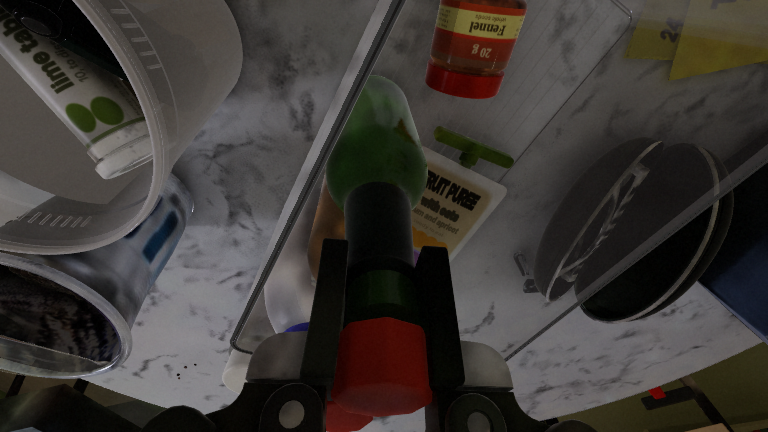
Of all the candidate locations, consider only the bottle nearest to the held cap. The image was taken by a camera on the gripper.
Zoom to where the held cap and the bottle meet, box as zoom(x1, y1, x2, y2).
zoom(260, 220, 450, 410)
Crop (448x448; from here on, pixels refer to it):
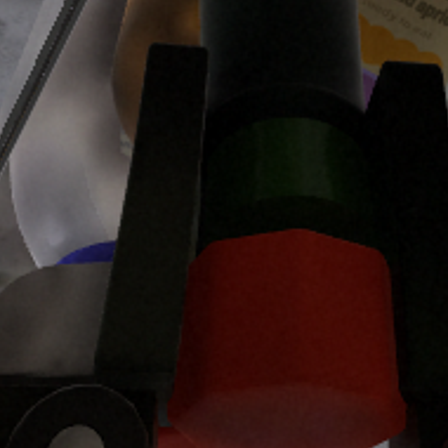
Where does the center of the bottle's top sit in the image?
(290, 253)
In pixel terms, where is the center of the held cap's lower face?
(287, 285)
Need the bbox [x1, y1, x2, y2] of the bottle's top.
[203, 194, 377, 303]
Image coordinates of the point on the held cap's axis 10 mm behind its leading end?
(287, 379)
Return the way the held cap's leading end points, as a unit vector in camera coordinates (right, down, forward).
[-0.01, -0.68, 0.73]
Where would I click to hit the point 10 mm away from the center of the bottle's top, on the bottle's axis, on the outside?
(294, 334)
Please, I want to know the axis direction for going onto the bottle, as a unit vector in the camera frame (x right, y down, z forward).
[-0.04, -0.58, 0.81]
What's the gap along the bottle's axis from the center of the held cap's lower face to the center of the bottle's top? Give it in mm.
4.4 mm
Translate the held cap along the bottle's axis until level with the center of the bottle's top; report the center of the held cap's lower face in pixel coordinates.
(285, 252)
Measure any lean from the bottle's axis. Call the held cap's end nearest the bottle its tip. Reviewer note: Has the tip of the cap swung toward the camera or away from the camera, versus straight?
The tip has swung 8° toward the camera.
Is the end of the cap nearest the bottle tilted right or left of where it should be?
right
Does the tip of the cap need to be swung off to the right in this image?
No.
